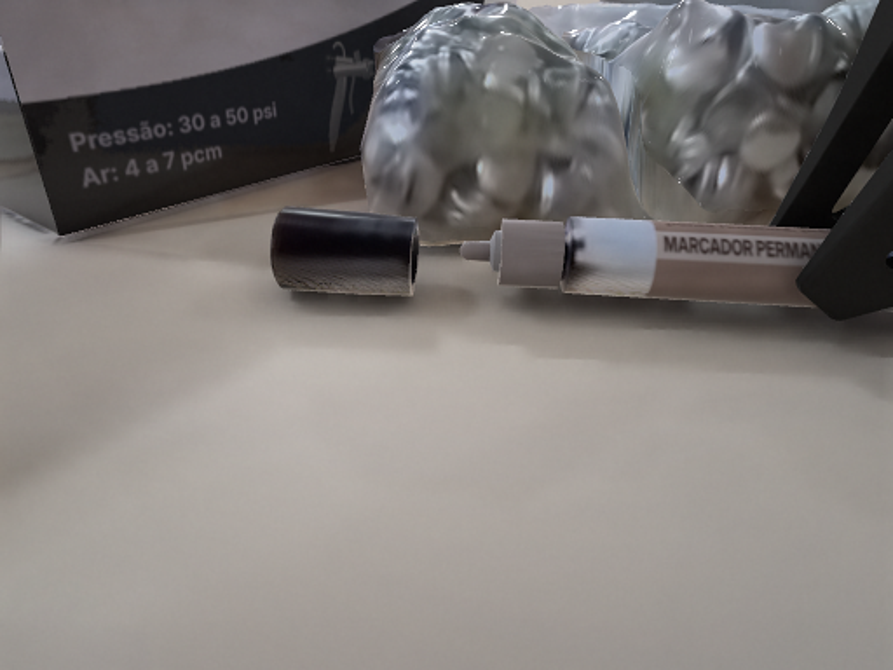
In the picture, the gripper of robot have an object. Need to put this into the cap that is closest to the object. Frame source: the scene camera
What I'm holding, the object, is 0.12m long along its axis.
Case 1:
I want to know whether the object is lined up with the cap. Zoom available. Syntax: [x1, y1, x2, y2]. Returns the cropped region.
[320, 110, 560, 350]
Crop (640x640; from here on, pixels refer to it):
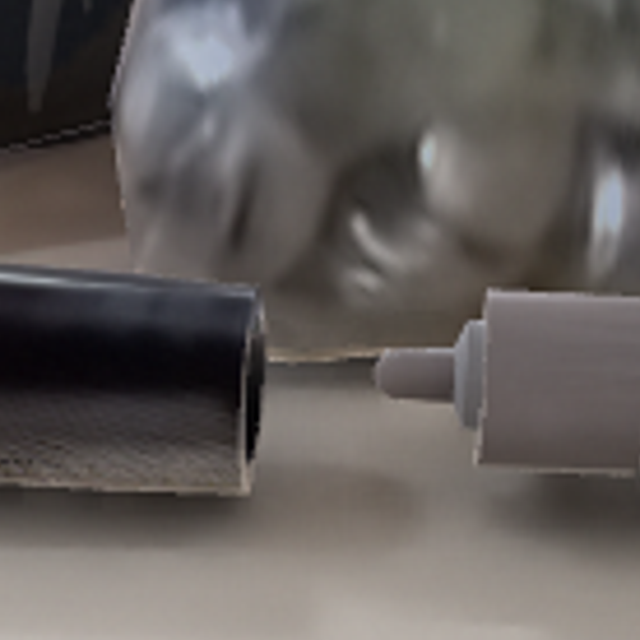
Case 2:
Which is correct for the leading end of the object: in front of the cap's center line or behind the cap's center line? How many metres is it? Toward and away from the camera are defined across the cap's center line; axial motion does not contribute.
Can't tell exactly from this view: probably between 0.0070 m in front and 0.0090 m behind. I'd look again from closer, or from another side.
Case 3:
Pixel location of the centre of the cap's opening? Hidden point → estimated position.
(253, 393)
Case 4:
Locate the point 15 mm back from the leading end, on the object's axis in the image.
(542, 382)
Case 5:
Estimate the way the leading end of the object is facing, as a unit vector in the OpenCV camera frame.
[-1.00, -0.06, 0.04]
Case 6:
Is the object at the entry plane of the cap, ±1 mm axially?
no
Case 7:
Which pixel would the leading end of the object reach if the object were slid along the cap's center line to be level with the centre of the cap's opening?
(256, 365)
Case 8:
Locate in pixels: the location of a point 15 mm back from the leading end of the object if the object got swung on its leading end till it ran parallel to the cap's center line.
(542, 386)
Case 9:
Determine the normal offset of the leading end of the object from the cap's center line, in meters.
0.0026 m
